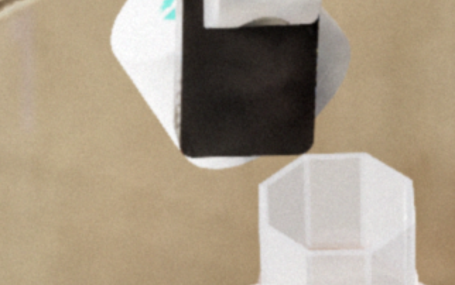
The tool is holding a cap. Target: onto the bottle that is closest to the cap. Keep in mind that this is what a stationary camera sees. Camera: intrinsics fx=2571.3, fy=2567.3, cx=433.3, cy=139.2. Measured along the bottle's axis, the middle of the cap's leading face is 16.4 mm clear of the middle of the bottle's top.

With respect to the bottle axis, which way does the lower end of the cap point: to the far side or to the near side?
near side

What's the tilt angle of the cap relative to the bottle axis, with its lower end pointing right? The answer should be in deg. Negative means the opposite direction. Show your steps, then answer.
Lower end at [266, 96]
10 mm back along its center line: [232, 53]
If it were straight, that would be at [264, 48]
The difference has a component of 32.2 px left
At about 6.25 px/mm, that's 32.2 / 6.25 = 5.2 mm
Its tail end leans asin(5.2 / 10) = 31° that way, so its lower end points right
Answer: 31

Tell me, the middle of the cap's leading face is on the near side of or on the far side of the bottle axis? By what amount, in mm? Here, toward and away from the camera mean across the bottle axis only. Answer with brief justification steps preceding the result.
Lower end at [266, 96], bottle at [336, 203]
Gap along the axis ≈ 16.4 mm
Pushed straight on, it lands at [269, 173]
Its miss has a component of 31.7 px to the far side
Scale that way ≈ 3.94 px/mm
Offset = 31.7 / 3.94 = 8.0 mm
Answer: 8.0 mm to the far side
